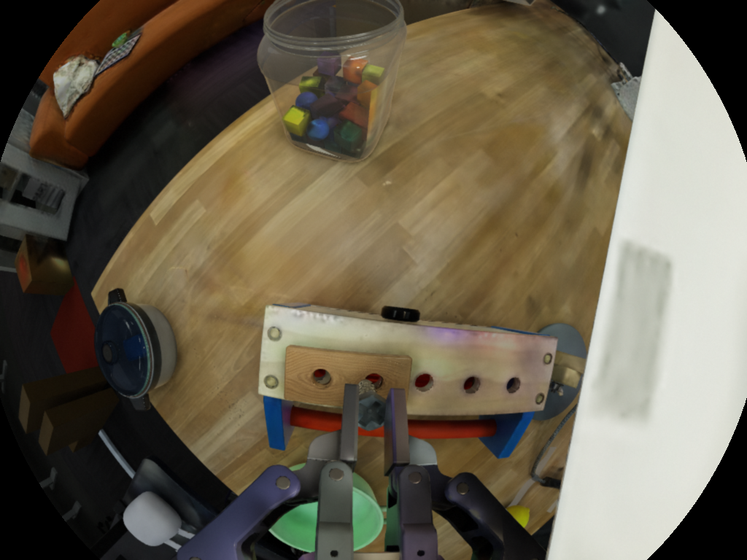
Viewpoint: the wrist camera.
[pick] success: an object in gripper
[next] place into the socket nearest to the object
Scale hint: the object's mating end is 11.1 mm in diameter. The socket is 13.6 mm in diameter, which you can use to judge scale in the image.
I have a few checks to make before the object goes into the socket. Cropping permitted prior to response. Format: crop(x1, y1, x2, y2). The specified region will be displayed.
crop(320, 330, 420, 430)
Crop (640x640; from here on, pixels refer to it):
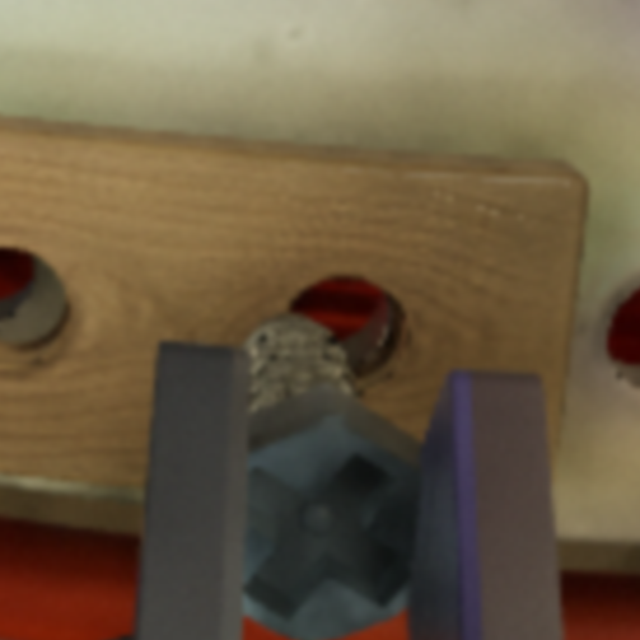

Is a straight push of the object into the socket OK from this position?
No. Move the object 6 mm right and 2 mm away from the camera. Then push it straight in.

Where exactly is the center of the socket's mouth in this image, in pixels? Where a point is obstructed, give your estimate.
[344, 337]

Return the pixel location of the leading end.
[287, 348]

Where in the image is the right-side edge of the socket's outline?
[406, 325]

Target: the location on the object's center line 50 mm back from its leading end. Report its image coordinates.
[322, 534]

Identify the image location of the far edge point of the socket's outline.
[354, 394]

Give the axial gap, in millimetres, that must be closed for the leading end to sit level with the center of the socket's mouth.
5 mm

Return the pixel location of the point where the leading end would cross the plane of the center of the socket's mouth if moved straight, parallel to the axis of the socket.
[285, 333]

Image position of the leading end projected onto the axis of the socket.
[347, 352]

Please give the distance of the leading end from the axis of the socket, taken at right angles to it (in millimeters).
6 mm
